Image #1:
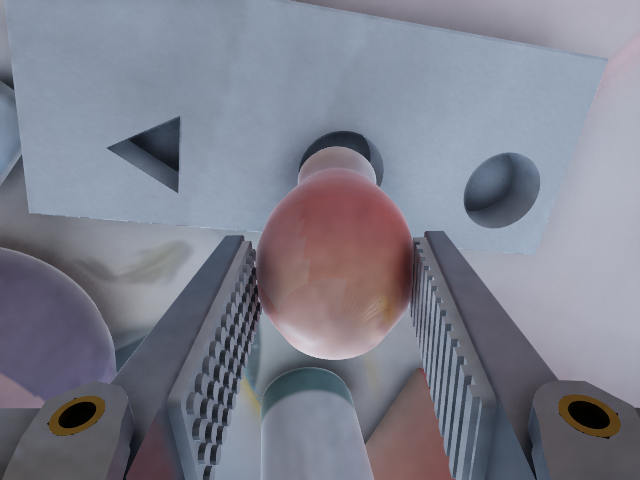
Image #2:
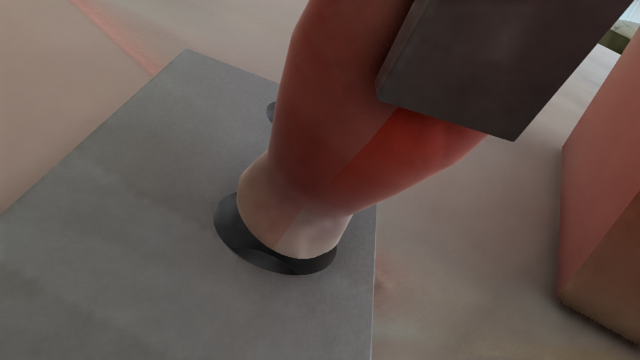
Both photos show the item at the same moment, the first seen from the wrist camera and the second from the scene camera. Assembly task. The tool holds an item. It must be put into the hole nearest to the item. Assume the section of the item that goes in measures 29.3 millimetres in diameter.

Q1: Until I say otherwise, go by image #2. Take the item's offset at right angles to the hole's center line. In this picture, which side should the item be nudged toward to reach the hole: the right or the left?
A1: It should be nudged toward the left.
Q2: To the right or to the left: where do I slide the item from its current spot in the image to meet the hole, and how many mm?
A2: To the left, 0.7 mm
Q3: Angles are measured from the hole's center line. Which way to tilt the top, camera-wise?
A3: Away from the camera.
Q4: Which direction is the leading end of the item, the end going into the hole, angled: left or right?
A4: left
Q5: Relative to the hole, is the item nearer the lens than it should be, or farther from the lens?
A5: Nearer
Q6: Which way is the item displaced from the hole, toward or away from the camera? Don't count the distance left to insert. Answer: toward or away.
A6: toward
